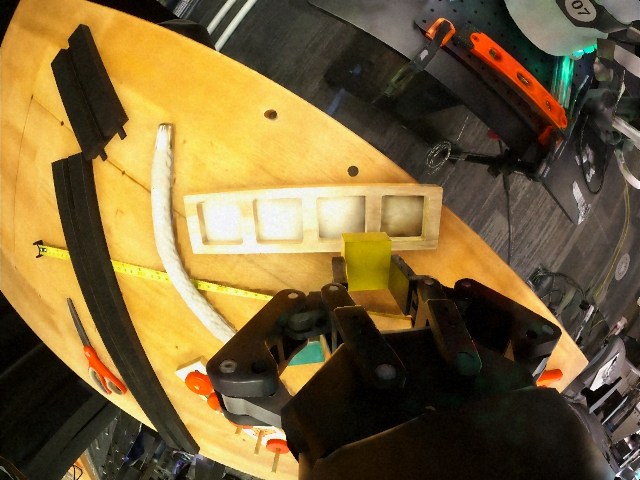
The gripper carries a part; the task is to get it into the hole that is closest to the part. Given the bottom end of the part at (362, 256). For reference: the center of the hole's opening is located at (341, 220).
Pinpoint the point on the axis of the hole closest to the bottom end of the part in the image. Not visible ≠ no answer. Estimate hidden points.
(344, 238)
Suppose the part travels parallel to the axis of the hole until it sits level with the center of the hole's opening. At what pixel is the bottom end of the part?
(356, 234)
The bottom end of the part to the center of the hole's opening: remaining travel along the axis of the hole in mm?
Can't tell exactly at this size: about 35 to 58 mm. A closer look would settle it.
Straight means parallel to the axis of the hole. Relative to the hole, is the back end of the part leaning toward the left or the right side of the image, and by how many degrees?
Toward the right side, 4 degrees
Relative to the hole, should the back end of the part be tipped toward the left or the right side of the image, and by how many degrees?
Toward the left side, 4 degrees
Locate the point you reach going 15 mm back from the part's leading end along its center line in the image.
(367, 265)
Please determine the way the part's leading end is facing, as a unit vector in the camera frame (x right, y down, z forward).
[-0.04, -0.32, 0.95]
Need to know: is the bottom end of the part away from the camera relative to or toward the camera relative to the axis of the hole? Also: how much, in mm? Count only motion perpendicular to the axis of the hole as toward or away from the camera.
Away, 14.2 mm
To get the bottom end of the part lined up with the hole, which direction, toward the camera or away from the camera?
Toward
